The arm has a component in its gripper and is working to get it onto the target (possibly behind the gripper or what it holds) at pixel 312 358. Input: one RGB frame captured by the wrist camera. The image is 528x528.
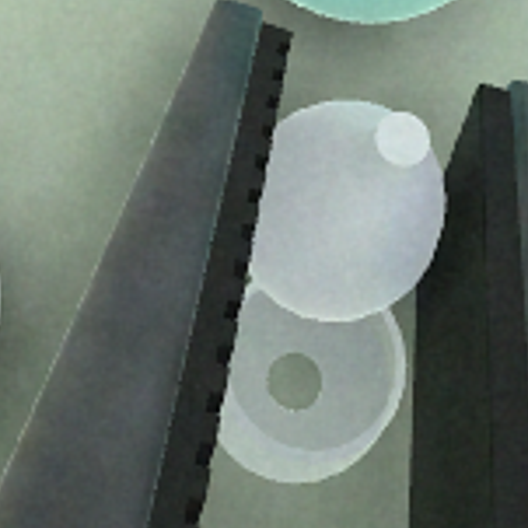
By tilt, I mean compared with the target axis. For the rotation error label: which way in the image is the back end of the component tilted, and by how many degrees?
Right, 3°

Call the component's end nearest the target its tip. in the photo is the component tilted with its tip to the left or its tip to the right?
left

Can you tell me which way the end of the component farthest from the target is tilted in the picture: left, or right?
Right

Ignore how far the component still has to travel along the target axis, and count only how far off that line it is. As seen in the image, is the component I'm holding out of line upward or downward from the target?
upward

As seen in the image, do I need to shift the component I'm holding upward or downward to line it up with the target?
downward

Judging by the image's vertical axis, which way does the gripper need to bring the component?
Down

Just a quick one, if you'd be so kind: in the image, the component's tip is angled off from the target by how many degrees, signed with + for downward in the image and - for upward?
-2°

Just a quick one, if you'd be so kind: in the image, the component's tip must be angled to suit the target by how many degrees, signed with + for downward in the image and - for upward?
+2°

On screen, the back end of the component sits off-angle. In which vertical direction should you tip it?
Up
